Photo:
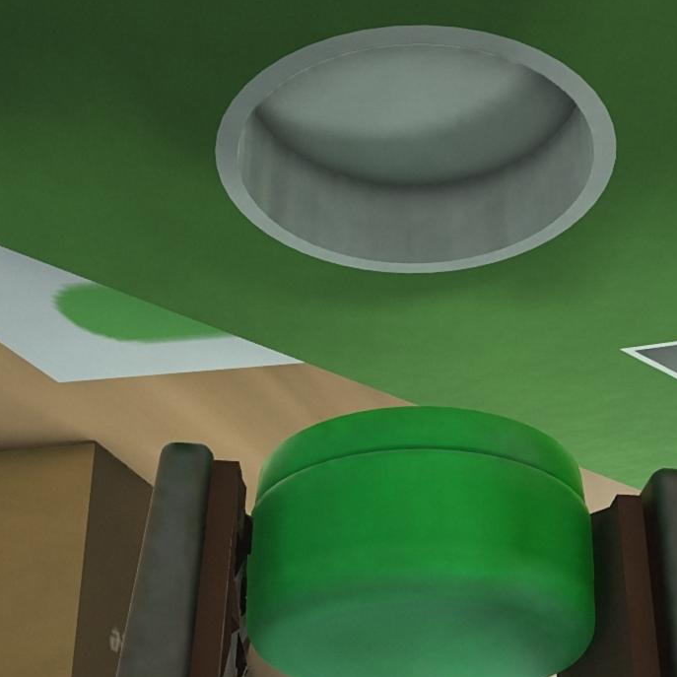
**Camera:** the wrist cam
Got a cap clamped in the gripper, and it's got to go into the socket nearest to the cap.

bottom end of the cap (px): [419, 491]
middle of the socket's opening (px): [415, 170]
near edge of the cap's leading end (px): [419, 405]
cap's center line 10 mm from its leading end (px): [420, 594]
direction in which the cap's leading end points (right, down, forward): [0.00, -0.88, 0.48]
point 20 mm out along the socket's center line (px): [417, 377]
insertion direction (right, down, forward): [-0.01, -0.94, 0.35]
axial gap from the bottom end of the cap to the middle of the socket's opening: 25.3 mm
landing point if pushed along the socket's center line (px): [417, 249]
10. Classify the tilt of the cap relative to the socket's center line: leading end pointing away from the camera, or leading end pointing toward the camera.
away
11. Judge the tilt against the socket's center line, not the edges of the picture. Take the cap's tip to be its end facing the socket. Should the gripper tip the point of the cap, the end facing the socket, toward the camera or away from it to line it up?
Toward the camera
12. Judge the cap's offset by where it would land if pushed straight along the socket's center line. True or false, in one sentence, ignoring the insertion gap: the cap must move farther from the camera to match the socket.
False, it must not move farther from the camera.
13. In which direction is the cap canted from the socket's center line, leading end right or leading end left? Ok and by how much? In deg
0 degrees
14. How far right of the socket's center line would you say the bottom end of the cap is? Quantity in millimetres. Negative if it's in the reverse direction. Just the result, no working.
0.1
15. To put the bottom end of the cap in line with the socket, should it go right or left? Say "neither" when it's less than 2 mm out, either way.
neither
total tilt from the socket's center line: 8 degrees
